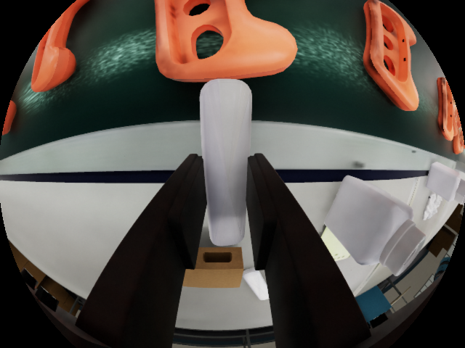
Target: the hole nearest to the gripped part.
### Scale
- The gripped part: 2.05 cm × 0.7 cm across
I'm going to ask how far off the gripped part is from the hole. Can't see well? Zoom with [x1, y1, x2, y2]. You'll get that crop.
[140, 120, 340, 320]
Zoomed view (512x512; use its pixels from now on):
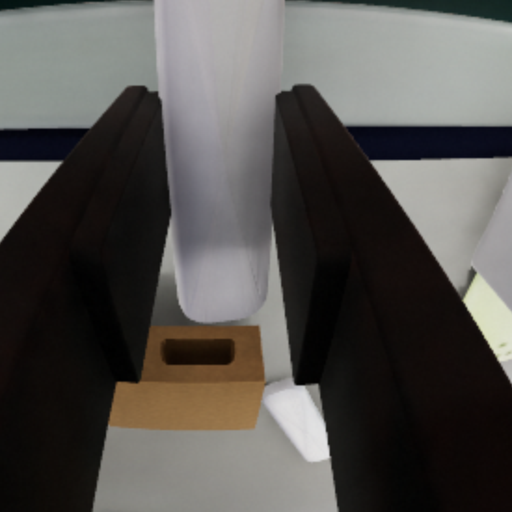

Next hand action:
Tilt the gripped part's tail end 7 deg towards the camera, pivoting on its leading end. Twist it 7 deg clockwise, as seen from its tail end. Shift the gripped part 7.4 mm left and 4.9 mm away from the camera. Then guide it straight in.

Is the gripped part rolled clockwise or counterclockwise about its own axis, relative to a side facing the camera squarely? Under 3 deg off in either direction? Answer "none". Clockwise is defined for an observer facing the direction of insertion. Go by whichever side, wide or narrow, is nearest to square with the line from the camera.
Counterclockwise

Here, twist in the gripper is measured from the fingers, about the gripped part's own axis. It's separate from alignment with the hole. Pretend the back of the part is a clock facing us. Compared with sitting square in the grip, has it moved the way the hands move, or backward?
It has moved backward, 10°.
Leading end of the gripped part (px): (223, 314)
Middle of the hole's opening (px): (197, 351)
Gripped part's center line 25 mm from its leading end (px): (222, 235)
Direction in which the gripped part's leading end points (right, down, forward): [-0.01, 0.90, 0.44]
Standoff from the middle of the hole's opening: 29.3 mm
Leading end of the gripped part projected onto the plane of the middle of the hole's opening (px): (223, 365)
